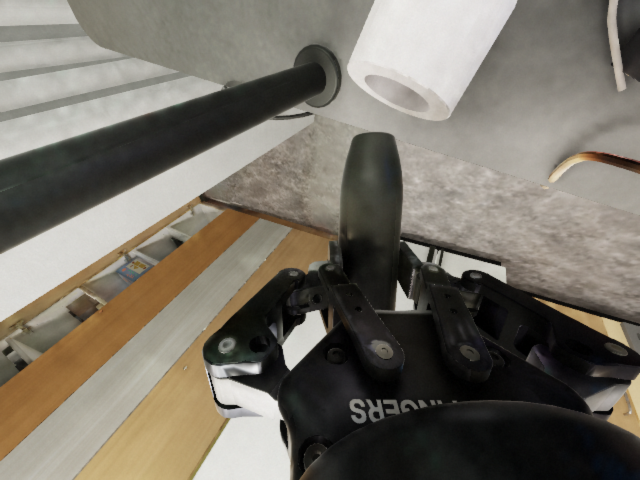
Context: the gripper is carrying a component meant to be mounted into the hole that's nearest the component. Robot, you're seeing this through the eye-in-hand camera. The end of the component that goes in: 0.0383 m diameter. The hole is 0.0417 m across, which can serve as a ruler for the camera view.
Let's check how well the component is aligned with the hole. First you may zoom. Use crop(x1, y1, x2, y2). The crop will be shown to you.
crop(200, 70, 550, 420)
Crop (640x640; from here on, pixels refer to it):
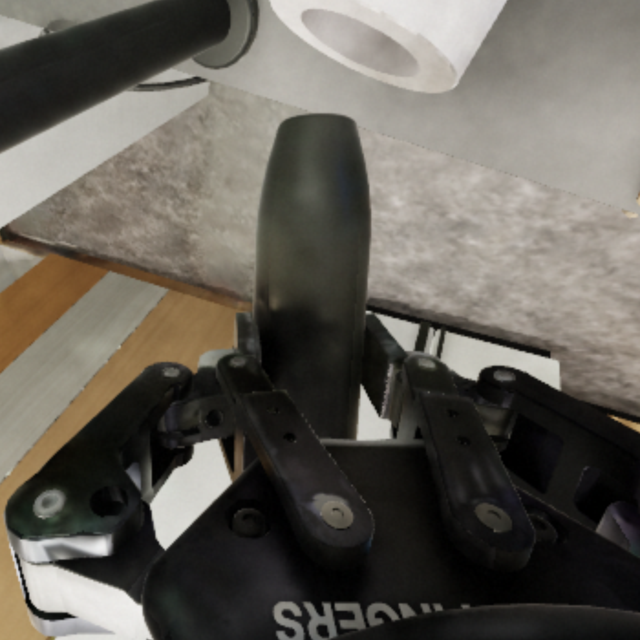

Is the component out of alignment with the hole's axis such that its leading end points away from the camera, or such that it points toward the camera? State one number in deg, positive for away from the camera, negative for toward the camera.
9

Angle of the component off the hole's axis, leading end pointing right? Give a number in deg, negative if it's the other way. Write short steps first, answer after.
Leading end at [317, 121]
50 mm back along its center line: [310, 272]
If it were straight, that would be at [249, 254]
The difference has a component of 60.5 px right
At about 2.79 px/mm, that's 60.5 / 2.79 = 21.7 mm
Its back end leans asin(21.7 / 50) = 26° that way, so its leading end points left
Answer: -26

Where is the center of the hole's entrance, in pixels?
[359, 45]

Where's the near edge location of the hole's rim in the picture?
[369, 25]

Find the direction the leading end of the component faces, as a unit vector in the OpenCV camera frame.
[0.01, -0.98, -0.17]

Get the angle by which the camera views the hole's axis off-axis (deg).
76 deg

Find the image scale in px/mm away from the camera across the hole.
0.9

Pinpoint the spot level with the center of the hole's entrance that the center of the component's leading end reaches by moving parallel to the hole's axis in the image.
[357, 40]
